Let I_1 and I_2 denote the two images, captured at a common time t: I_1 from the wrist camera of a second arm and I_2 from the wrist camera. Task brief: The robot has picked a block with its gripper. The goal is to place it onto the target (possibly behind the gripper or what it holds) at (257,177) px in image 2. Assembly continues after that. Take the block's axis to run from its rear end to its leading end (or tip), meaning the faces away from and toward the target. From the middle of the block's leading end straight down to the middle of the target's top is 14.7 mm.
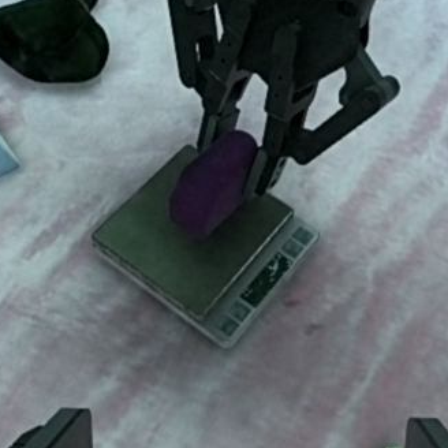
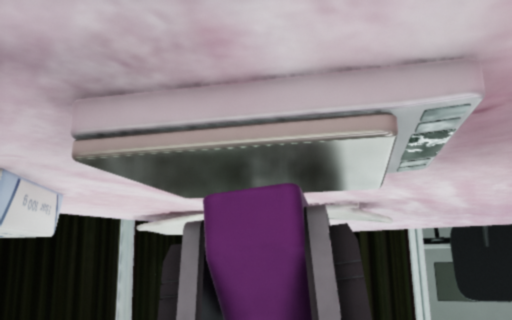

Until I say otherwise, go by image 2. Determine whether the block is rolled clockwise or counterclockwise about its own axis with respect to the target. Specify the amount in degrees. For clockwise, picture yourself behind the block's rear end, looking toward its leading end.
Clockwise, 1°
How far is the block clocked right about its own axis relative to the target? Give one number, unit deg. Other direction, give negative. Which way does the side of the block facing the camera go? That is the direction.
1
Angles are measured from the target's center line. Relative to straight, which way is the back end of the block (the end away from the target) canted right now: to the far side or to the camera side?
Camera side
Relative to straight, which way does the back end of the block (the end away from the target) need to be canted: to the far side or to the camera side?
Far side
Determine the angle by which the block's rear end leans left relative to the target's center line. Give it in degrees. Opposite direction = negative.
-4
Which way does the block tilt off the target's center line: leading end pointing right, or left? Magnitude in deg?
Left, 4°
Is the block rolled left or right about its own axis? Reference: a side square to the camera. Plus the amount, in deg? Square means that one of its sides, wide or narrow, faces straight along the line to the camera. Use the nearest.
Left, 9°
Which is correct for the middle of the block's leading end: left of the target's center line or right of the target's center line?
Right
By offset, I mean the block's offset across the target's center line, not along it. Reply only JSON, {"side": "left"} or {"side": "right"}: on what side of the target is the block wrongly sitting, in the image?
{"side": "right"}
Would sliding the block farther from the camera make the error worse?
No
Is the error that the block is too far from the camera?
No
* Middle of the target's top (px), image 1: x=194, y=222
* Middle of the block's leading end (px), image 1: x=216, y=198
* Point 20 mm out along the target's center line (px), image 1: x=190, y=204
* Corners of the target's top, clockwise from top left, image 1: x=87, y=235, x=188, y=140, x=297, y=209, x=201, y=319
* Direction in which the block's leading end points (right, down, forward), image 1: [-0.14, 0.44, 0.89]
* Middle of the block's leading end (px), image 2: x=269, y=212
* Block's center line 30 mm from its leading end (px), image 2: x=278, y=306
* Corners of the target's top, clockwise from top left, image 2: x=62, y=158, x=402, y=133, x=382, y=189, x=185, y=199
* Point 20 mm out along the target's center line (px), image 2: x=258, y=231
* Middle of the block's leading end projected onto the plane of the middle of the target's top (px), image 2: x=267, y=168
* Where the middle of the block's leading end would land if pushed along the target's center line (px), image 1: x=217, y=211
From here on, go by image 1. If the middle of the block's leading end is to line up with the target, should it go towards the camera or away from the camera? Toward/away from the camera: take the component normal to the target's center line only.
Towards
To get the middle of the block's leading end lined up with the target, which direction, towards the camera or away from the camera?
Towards
